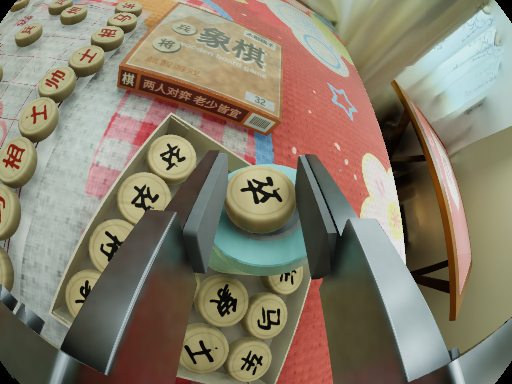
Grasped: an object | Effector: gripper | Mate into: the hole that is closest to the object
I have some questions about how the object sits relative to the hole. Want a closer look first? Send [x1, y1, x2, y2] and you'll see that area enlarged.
[180, 130, 340, 290]
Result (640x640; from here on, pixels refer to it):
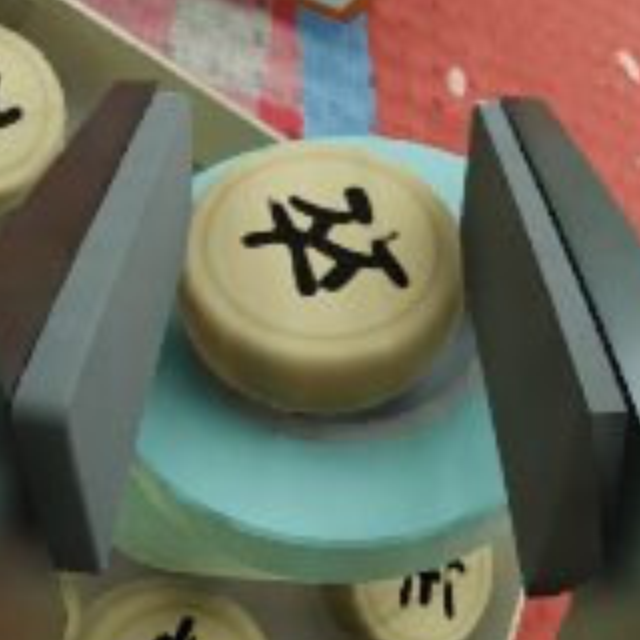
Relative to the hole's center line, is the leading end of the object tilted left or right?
Left
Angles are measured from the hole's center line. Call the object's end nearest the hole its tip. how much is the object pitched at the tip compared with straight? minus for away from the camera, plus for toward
-4°
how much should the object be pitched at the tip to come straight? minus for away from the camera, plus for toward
+4°
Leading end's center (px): (318, 304)
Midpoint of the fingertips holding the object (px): (327, 165)
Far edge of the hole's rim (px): (341, 200)
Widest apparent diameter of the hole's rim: 285 px
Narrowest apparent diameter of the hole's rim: 220 px
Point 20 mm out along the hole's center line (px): (344, 157)
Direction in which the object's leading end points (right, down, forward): [-0.02, 0.63, 0.78]
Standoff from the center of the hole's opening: 1.5 mm
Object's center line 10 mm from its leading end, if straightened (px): (315, 238)
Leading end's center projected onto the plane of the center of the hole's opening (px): (319, 313)
